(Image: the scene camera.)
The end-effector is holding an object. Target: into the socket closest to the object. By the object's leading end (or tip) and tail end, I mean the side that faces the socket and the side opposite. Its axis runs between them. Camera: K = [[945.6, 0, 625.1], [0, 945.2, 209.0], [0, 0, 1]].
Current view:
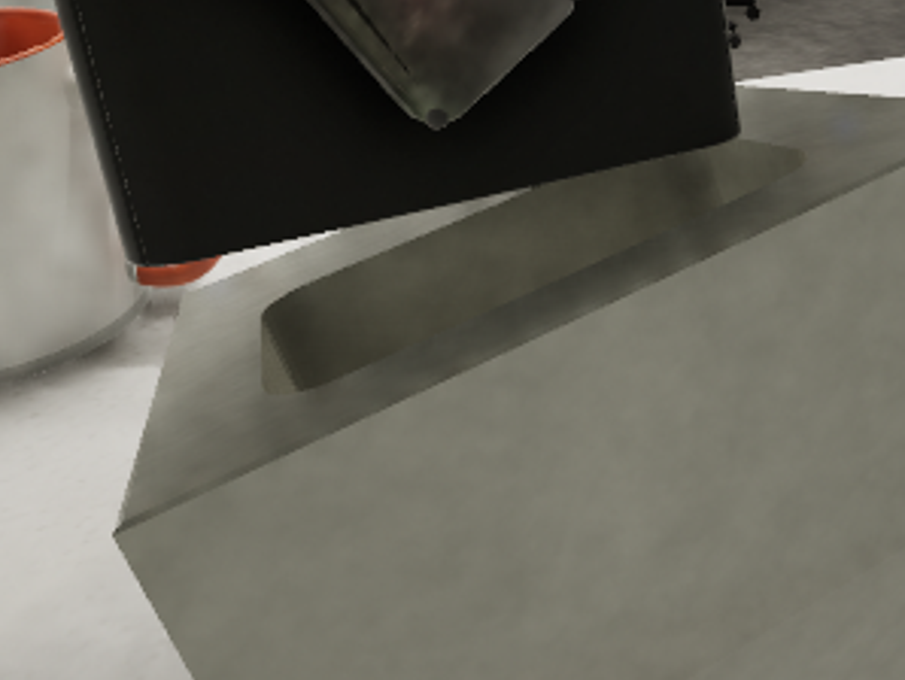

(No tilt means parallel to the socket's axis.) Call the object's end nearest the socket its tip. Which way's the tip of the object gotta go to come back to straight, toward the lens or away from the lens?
Away
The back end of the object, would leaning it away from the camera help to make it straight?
No
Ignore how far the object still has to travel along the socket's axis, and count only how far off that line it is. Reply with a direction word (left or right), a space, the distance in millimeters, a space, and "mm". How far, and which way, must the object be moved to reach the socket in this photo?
right 7.6 mm
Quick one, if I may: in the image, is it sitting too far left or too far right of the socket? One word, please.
left
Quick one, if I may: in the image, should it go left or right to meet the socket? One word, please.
right
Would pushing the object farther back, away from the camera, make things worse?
No
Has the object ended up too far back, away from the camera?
No
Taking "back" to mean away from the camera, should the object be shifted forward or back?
back
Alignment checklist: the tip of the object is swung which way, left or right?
left
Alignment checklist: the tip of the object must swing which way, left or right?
right
